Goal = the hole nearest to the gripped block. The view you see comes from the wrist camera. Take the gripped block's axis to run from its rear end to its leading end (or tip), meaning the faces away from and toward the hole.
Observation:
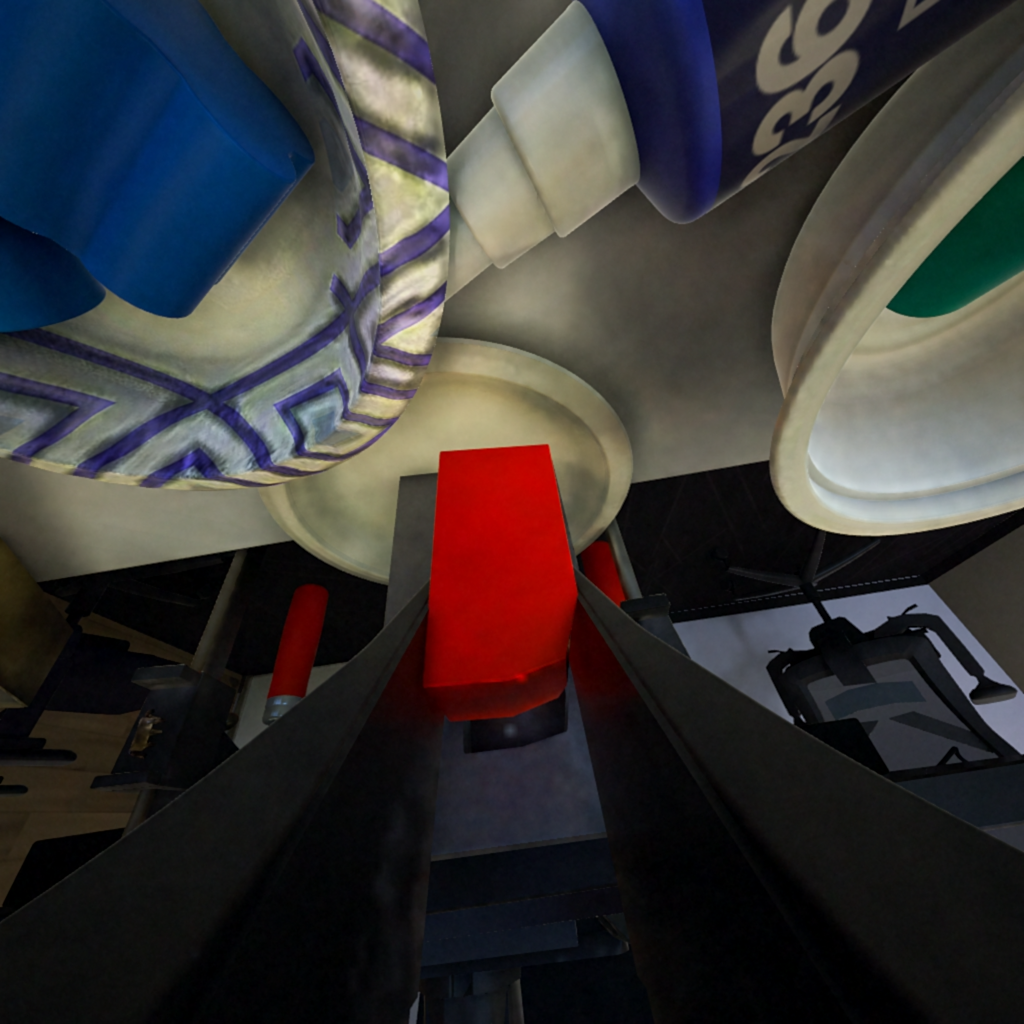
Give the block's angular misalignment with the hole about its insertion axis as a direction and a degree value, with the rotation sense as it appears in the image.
clockwise 2 deg

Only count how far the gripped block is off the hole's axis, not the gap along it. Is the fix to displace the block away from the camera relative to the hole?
No
